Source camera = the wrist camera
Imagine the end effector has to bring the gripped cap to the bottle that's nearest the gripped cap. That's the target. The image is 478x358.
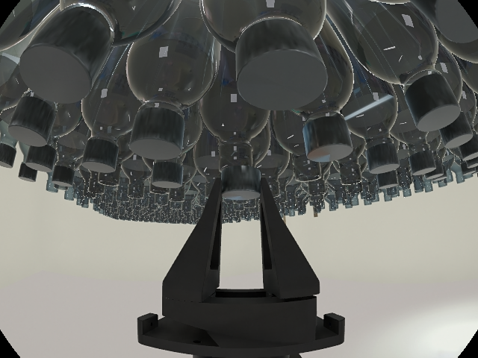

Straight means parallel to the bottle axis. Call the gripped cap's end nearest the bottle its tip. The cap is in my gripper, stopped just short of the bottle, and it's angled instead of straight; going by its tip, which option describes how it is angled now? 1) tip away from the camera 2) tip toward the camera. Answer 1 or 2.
1
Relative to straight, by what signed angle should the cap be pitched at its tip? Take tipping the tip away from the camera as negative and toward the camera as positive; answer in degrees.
+4°
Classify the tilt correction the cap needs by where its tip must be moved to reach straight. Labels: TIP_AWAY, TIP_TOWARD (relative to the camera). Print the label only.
TIP_TOWARD
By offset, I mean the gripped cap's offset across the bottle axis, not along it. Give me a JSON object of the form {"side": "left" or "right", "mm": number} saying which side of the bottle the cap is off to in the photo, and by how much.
{"side": "right", "mm": 3.7}
